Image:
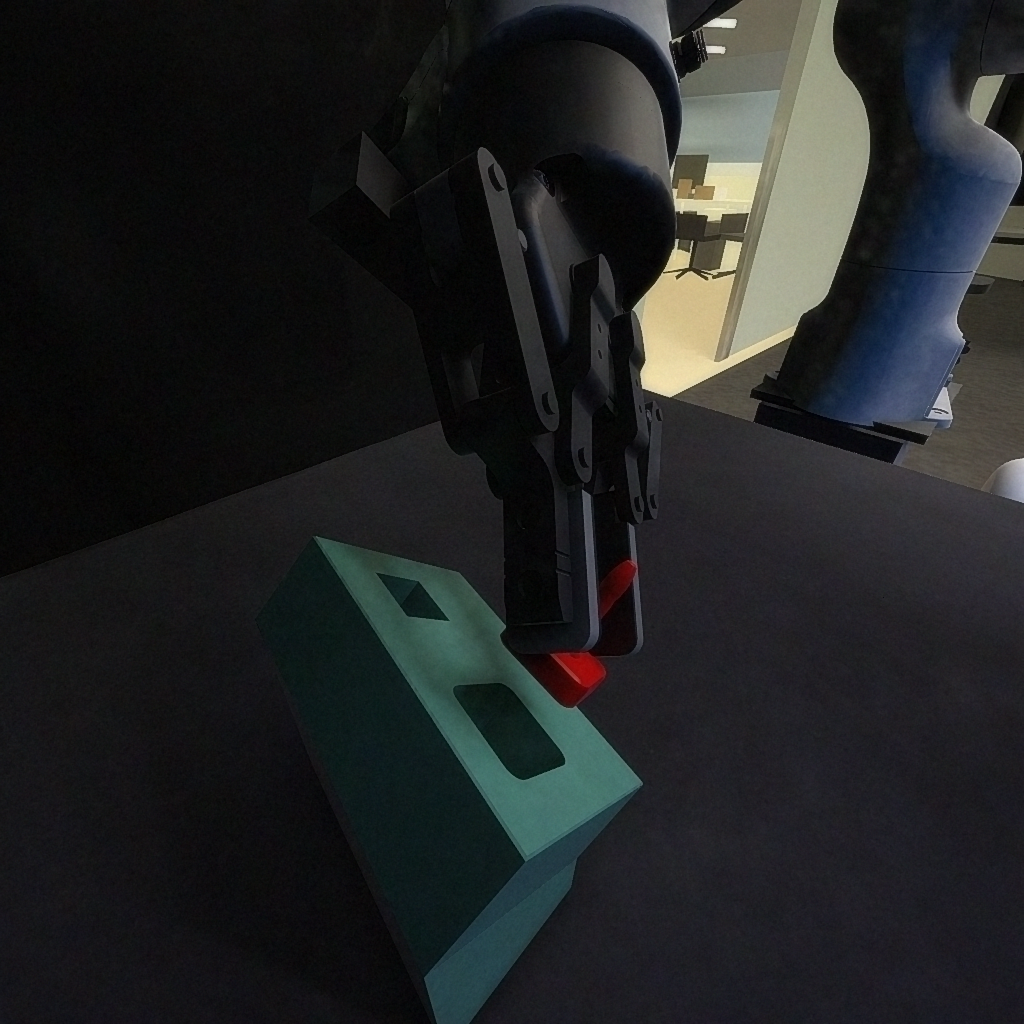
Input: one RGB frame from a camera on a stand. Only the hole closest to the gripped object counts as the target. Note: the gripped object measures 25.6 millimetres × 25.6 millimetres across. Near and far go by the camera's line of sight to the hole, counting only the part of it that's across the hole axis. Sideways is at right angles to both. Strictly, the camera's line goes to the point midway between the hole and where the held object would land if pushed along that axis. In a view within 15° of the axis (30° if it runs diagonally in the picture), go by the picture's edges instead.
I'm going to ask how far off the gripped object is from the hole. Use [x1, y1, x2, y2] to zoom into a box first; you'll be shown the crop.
[370, 460, 760, 850]
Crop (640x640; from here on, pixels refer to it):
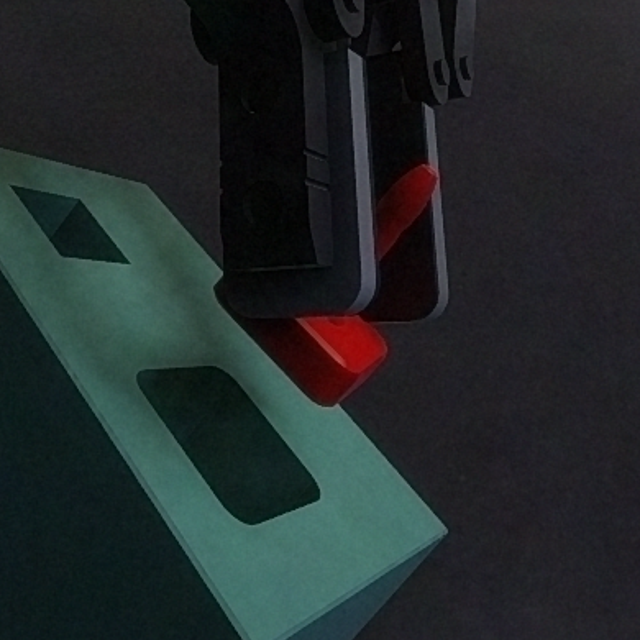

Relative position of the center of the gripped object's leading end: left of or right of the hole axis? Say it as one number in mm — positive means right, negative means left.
-2.7

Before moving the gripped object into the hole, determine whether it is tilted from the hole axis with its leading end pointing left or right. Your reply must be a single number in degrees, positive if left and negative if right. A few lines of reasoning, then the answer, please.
Leading end at [288, 338]
30 mm back along its center line: [405, 200]
If it were straight, that would be at [403, 197]
The difference has a component of 3.0 px right
At about 6.49 px/mm, that's 3.0 / 6.49 = 0.5 mm
Its tail end leans asin(0.5 / 30) = 1° that way, so its leading end points left
Answer: 1

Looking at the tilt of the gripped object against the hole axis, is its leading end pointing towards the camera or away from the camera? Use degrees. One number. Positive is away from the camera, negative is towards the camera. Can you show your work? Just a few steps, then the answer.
Leading end at [288, 338]
30 mm back along its center line: [405, 200]
If it were straight, that would be at [403, 197]
The difference has a component of 0.4 px towards the camera
At about 0.74 px/mm, that's 0.4 / 0.74 = 0.5 mm
Its tail end leans asin(0.5 / 30) = 1° that way, so its leading end points away from the camera
Answer: 1

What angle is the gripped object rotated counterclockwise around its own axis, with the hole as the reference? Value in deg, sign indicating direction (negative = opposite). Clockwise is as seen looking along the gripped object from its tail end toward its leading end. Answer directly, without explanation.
11

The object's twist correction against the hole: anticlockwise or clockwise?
The twist correction is clockwise.

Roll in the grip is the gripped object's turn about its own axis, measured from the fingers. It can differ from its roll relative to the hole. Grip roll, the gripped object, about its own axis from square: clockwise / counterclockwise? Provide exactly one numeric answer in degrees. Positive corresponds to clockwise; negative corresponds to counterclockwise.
-12

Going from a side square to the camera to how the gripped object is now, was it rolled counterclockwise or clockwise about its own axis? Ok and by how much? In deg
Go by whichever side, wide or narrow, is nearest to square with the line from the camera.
Clockwise, 9°

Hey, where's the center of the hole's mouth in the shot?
[230, 435]

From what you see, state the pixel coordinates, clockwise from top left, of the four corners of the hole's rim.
[126, 370], [223, 365], [329, 496], [240, 531]

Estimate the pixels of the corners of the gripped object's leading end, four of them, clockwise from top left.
[202, 290], [262, 276], [366, 381], [322, 417]

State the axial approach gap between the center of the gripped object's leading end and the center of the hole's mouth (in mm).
18.5 mm

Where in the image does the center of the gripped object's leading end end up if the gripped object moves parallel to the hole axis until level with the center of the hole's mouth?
[221, 420]

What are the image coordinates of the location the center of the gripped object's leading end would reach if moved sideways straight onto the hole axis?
[299, 352]
